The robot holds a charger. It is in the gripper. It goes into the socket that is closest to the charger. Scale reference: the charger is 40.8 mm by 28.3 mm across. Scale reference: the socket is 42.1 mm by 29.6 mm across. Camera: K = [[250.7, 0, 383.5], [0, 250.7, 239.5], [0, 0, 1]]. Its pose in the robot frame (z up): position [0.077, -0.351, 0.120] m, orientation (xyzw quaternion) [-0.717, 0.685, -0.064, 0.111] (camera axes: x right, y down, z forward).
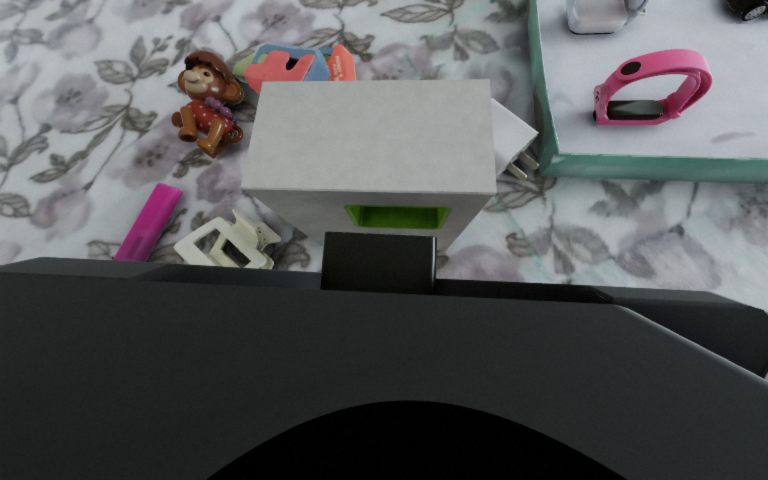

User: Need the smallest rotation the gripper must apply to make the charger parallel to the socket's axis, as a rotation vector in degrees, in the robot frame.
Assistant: [0, 6, 0]
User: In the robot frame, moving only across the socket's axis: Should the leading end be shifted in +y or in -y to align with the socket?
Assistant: -y
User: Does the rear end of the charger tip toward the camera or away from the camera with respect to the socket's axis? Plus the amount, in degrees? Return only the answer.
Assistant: 6 deg away
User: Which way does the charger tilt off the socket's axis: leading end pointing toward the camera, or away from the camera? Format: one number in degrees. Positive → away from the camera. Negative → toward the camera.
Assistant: -6
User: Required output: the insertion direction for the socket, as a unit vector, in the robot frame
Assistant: [1.00, 0.00, 0.00]
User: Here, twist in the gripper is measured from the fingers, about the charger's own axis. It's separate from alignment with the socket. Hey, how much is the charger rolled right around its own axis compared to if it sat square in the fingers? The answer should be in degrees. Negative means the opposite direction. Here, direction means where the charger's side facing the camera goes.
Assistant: -2
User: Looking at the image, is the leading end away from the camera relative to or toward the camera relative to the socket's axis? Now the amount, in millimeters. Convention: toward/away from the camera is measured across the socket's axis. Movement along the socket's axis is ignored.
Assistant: 17.0 mm toward
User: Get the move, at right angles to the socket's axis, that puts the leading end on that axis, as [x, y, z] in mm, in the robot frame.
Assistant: [0.0, -5.8, -17.3]
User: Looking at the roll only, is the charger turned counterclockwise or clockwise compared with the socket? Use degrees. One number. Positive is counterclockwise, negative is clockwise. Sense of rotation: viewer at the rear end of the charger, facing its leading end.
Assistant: -3
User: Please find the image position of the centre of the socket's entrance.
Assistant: (397, 218)
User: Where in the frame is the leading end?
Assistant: (381, 238)
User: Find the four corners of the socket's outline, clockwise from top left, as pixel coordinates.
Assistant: (348, 206), (446, 208), (436, 228), (359, 226)
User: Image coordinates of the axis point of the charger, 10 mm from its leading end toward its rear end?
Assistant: (379, 263)
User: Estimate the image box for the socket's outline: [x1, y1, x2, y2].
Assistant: [348, 206, 446, 228]
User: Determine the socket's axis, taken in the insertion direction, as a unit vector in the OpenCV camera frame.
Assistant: [0.05, -0.97, 0.24]
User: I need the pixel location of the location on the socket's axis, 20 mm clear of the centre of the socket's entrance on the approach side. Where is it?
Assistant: (395, 259)
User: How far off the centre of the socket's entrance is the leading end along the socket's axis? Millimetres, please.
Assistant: 14.9 mm
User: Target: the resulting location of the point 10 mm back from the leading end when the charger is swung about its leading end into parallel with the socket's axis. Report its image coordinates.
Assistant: (379, 263)
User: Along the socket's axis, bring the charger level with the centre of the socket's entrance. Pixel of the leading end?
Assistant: (383, 204)
